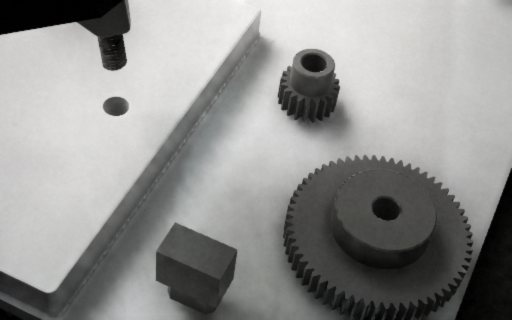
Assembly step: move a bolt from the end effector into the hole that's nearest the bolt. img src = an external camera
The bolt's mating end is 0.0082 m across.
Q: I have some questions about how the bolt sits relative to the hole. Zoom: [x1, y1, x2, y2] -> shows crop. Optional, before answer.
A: [50, 30, 190, 170]
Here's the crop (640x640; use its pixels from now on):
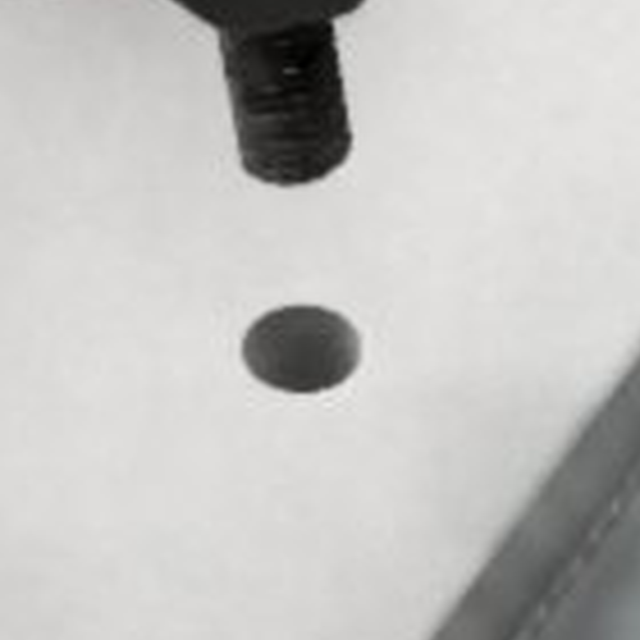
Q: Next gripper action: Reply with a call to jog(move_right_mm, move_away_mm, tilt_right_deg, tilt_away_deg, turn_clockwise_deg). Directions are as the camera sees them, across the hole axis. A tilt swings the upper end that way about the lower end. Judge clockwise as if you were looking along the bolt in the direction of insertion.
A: jog(0.0, 0.1, 6, -4, 0)
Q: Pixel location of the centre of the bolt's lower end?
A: (296, 152)
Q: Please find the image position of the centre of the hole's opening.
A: (302, 348)
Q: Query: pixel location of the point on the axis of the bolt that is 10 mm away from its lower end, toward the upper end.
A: (277, 44)
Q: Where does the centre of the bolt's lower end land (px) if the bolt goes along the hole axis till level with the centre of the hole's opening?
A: (303, 349)
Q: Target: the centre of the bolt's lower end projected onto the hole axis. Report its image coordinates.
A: (296, 151)
